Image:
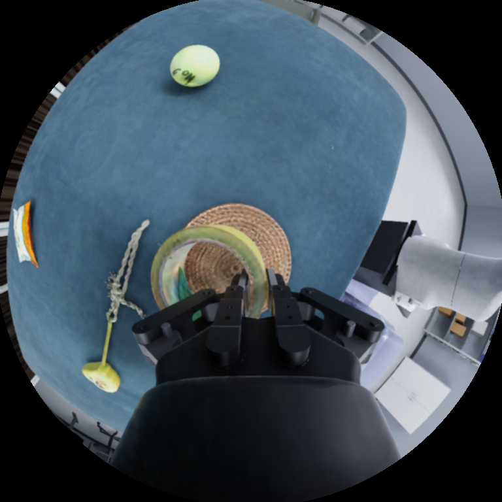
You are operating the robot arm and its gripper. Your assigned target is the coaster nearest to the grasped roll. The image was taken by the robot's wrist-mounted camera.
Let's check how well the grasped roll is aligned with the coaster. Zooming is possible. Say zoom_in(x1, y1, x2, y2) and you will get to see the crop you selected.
zoom_in(100, 190, 330, 420)
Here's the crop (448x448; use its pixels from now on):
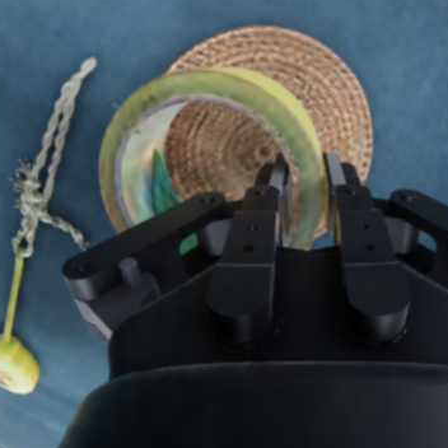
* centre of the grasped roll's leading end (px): [227, 160]
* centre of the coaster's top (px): [259, 150]
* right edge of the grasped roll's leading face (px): [320, 149]
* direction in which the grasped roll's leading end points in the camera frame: [0.04, -0.17, 0.99]
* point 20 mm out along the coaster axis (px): [262, 159]
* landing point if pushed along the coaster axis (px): [227, 146]
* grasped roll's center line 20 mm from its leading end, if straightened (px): [228, 172]
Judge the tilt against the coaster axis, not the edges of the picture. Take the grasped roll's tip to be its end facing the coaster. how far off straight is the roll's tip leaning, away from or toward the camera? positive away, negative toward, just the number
+2°
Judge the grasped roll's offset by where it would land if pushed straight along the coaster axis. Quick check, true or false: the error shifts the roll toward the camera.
True
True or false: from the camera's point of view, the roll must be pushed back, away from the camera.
True
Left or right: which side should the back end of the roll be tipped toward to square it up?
Right
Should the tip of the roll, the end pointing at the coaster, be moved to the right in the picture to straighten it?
No
